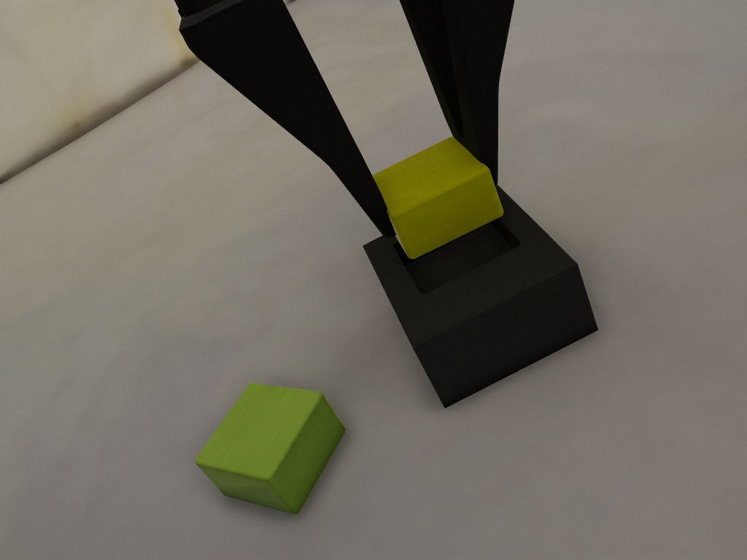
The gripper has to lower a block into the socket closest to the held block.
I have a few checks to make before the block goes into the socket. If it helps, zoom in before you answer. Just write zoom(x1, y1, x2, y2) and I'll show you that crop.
zoom(380, 150, 590, 360)
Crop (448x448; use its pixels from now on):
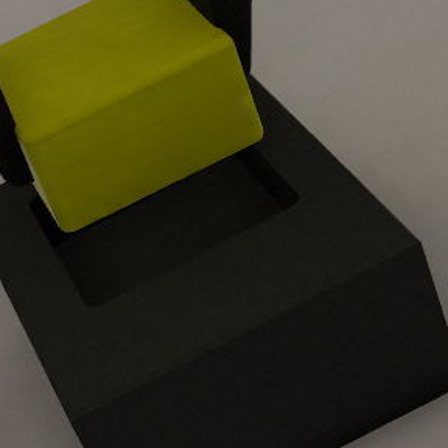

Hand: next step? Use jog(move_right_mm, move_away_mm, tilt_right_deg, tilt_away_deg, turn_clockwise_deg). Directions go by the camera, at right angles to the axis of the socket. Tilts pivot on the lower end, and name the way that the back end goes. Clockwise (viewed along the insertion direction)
jog(-0.1, -2.2, -1, -1, 0)

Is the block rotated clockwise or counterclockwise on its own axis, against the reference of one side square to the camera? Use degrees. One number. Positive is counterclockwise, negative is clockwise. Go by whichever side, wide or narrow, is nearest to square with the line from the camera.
8

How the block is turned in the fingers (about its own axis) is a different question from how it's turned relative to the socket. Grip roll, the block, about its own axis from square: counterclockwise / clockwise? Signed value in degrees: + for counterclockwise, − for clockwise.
0

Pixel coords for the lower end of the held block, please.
(131, 143)

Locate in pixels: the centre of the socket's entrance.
(155, 201)

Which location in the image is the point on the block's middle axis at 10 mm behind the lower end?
(106, 80)

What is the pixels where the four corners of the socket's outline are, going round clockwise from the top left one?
(26, 201), (215, 103), (303, 200), (88, 310)

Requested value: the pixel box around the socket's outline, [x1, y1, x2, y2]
[26, 103, 303, 310]

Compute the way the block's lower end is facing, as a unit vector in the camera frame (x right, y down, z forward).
[0.37, 0.76, 0.53]

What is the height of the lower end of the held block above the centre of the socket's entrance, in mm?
8 mm

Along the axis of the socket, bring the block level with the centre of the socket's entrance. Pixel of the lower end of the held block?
(152, 192)

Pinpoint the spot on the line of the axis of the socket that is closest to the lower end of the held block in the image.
(134, 152)
